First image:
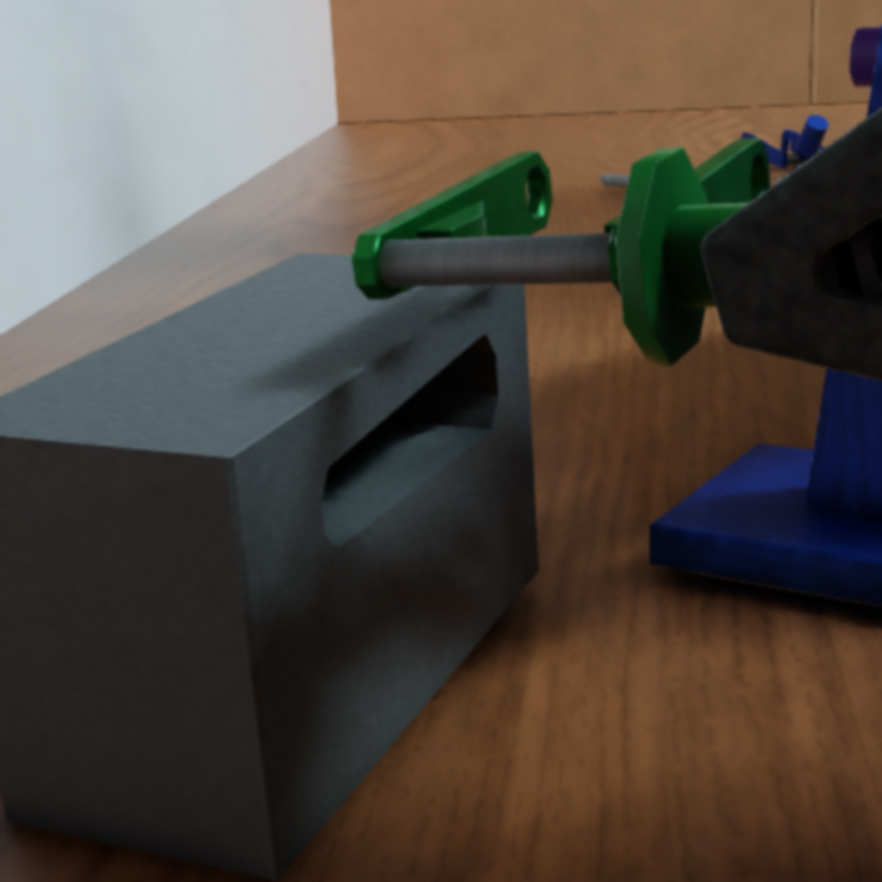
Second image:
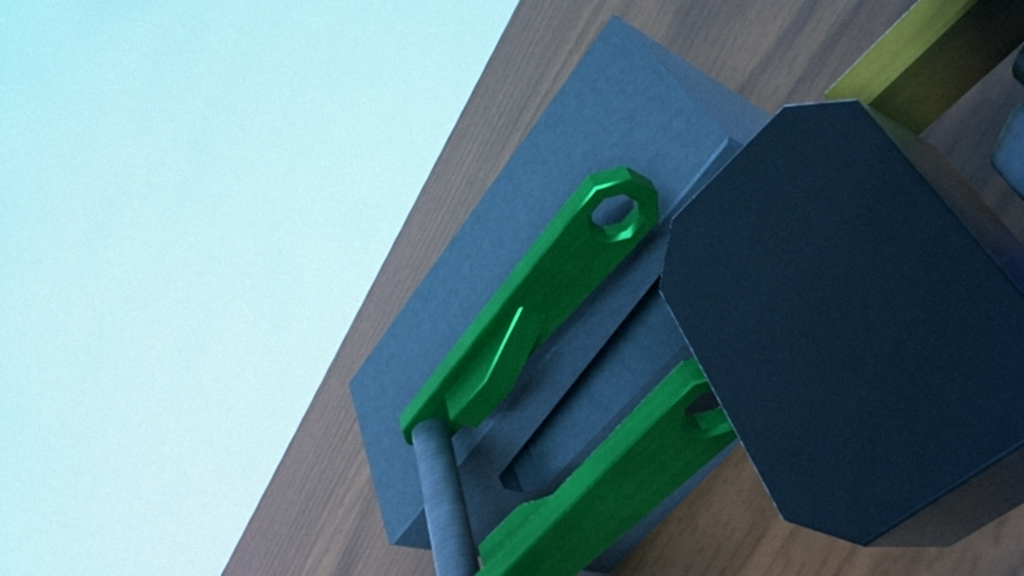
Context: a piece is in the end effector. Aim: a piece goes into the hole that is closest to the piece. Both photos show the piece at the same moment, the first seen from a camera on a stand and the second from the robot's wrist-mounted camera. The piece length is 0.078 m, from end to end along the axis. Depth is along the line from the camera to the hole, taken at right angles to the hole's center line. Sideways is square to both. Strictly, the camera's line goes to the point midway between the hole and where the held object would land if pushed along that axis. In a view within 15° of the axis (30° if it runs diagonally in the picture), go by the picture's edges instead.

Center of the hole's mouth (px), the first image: (420, 437)
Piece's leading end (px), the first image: (451, 224)
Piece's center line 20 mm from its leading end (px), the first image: (561, 220)
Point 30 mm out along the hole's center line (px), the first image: (587, 451)
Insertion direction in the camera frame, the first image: [-0.91, -0.08, 0.40]
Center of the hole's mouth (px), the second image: (613, 379)
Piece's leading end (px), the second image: (514, 313)
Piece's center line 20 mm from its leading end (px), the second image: (542, 398)
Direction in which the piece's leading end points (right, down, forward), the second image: [-0.22, -0.65, 0.73]
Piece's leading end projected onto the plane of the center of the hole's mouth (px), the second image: (507, 298)
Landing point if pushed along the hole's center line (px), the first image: (429, 223)
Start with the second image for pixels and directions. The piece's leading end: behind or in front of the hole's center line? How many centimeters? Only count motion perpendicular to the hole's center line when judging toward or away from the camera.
3.47 cm in front
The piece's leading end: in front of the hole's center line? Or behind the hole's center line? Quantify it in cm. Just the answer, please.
3.47 cm in front
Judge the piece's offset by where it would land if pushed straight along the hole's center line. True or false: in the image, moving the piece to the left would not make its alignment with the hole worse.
False
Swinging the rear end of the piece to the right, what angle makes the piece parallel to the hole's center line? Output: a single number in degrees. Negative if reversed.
5.1
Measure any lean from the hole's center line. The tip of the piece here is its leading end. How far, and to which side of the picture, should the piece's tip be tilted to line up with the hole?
5.1° to the left
